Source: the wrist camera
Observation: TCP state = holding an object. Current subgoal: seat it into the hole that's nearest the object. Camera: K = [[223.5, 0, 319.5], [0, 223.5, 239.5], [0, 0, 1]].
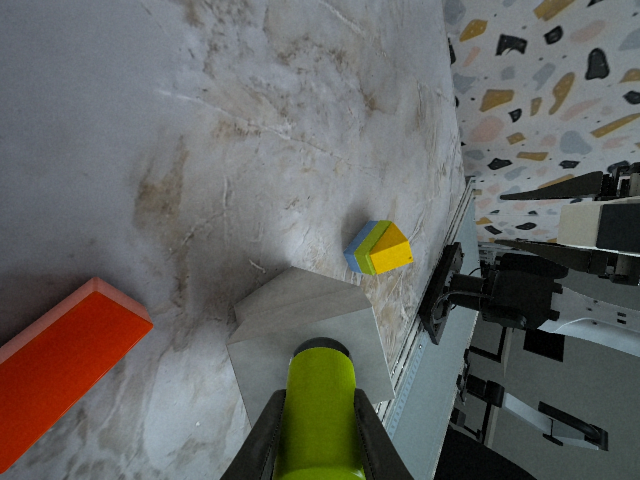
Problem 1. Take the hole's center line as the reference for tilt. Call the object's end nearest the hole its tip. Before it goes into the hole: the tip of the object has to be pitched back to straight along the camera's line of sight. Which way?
Away from the lens
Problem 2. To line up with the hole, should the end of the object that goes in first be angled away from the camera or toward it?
away
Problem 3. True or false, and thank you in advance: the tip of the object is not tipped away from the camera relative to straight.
True
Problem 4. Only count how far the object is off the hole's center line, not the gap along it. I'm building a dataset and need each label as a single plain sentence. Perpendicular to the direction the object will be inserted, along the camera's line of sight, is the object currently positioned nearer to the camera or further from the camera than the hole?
It is positioned nearer to the camera.
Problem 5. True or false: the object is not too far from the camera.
True
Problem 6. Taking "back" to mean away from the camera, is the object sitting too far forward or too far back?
too far forward
